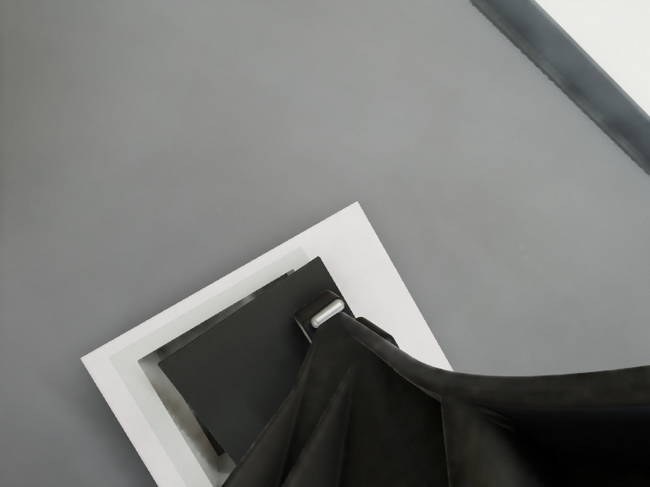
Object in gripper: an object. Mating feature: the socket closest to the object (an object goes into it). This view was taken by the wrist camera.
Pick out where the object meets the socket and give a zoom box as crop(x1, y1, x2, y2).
crop(60, 87, 460, 487)
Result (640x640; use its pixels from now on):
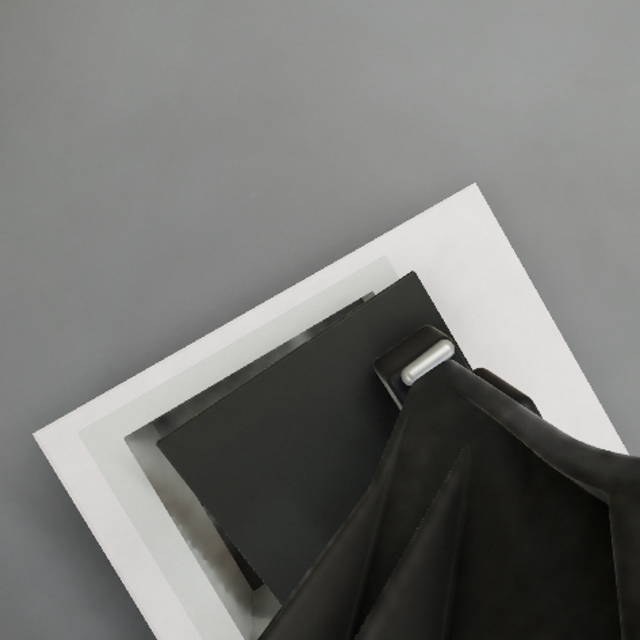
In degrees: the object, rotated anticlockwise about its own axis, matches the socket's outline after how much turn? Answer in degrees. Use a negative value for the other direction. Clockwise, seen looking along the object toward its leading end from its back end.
-3
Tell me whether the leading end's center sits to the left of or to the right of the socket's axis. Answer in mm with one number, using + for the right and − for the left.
9.6
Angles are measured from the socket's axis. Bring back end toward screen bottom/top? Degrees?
Toward screen top, 10°
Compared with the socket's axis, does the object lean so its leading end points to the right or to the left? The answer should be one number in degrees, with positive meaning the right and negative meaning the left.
-7
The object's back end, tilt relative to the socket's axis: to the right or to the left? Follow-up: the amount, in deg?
7 degrees right
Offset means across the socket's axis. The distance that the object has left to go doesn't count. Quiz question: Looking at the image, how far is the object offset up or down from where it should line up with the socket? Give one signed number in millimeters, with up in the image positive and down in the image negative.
+6.3 mm
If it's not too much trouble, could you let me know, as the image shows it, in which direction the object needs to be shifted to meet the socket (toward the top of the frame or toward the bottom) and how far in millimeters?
Toward the bottom of the frame, 6.3 mm
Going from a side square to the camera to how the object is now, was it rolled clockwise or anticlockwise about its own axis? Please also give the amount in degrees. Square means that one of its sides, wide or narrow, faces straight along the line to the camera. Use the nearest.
4 degrees anticlockwise
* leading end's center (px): (355, 446)
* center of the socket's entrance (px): (313, 460)
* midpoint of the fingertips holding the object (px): (488, 408)
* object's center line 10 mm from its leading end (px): (364, 462)
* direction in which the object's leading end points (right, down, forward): [-0.33, -0.10, 0.94]
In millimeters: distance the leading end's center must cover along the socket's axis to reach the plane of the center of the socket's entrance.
Can't tell exactly when looking along the axis: about 9 to 28 mm. A look from the side would help.
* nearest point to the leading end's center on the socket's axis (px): (316, 474)
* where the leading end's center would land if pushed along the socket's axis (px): (349, 435)
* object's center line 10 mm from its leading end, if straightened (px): (360, 455)
